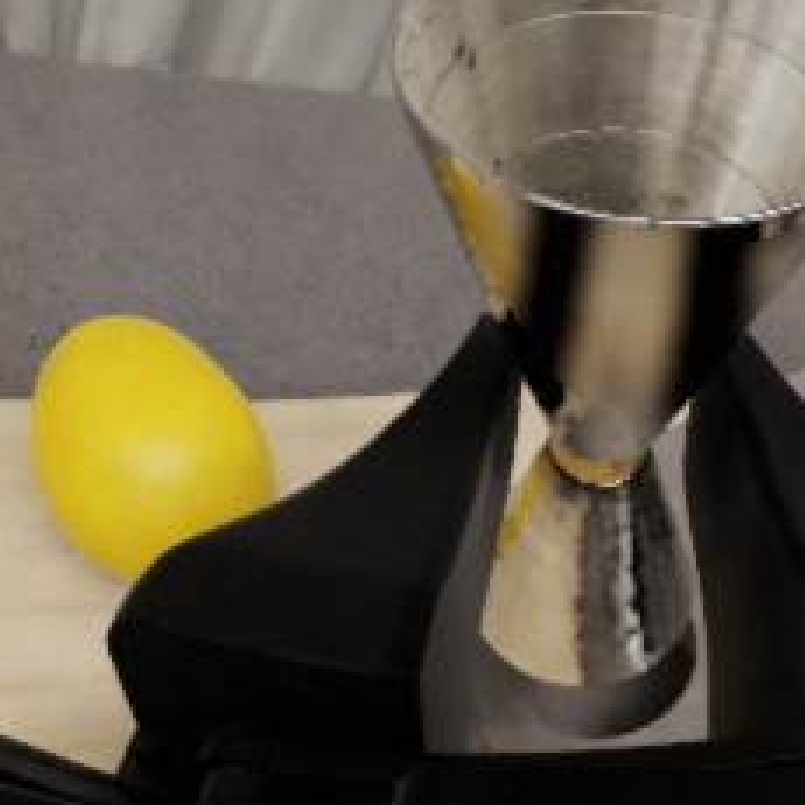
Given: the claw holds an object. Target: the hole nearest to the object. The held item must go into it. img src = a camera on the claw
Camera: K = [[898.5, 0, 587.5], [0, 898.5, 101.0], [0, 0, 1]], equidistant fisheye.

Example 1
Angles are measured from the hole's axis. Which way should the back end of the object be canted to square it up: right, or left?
It should be canted left.

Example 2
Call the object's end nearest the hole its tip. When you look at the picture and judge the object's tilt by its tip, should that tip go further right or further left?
The tip should go further right.

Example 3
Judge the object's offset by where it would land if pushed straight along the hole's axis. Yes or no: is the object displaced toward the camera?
Yes

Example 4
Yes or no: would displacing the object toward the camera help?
No

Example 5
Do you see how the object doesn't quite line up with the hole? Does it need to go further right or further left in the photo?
It needs to go further left.

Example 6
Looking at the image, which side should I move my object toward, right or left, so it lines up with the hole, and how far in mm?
Left, 1.6 mm

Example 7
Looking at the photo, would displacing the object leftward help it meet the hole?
Yes

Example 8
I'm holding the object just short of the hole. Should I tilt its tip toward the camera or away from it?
Toward the camera.

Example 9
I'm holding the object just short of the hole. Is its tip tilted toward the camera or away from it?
Away from the camera.

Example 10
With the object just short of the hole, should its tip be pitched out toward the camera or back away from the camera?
Out toward the camera
